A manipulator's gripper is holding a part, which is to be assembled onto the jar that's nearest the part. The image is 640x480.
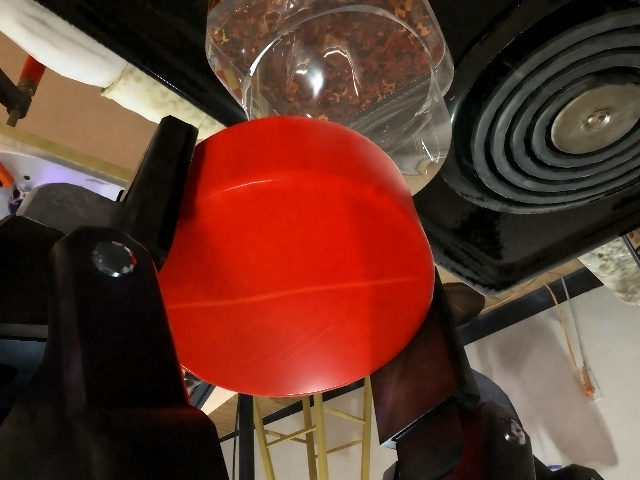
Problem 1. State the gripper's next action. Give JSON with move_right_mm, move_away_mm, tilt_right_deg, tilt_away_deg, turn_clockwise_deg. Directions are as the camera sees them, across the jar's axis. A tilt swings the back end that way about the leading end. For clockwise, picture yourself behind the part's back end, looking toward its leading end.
{"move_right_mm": 17.7, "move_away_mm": 2.7, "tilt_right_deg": -2, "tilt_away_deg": 16, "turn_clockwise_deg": 0}
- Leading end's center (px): (285, 236)
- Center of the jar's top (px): (351, 154)
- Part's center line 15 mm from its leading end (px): (289, 281)
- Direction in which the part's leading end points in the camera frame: [-0.10, -0.60, 0.80]
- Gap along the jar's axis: 25 mm
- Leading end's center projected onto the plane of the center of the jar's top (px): (279, 156)
